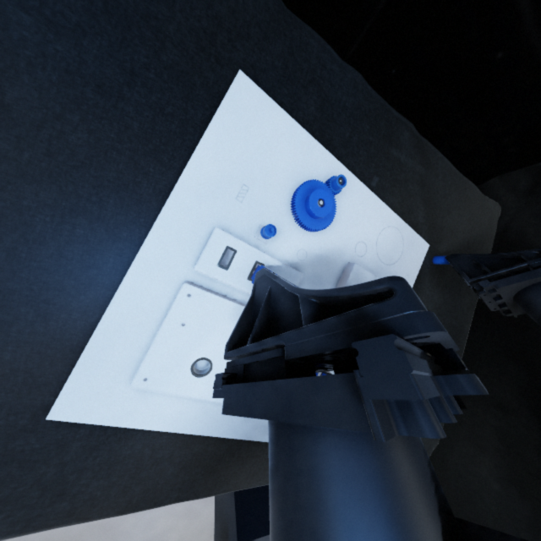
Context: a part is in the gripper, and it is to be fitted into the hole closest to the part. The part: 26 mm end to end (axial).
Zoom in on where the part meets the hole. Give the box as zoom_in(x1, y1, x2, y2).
zoom_in(220, 230, 320, 330)
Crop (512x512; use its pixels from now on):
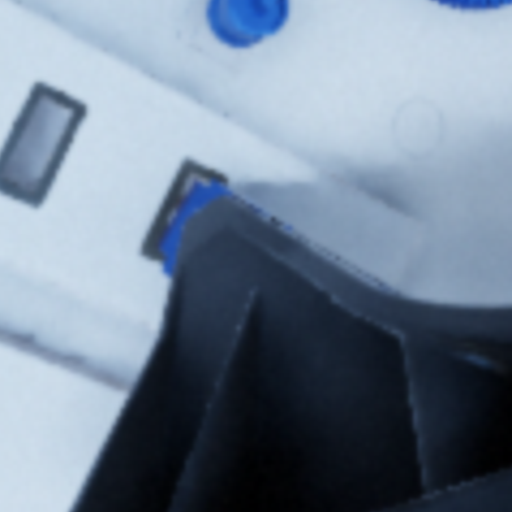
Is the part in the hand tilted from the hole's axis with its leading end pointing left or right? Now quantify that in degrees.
Hard to tell from this view: somewhere between 44 deg left and 10 deg right. A closer look or another angle would help.
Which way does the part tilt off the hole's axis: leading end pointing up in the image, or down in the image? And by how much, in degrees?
Unclear from this view: probably between 40 deg up and 14 deg down. I'd look again from closer, or from another side.
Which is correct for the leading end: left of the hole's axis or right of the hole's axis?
left
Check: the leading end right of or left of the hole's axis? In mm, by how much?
left, 2.0 mm
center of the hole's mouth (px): (191, 219)
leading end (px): (190, 220)
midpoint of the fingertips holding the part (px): (233, 221)
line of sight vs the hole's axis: 15 deg
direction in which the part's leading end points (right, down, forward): [-0.45, -0.31, 0.84]
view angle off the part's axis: 30 deg
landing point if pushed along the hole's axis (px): (182, 217)
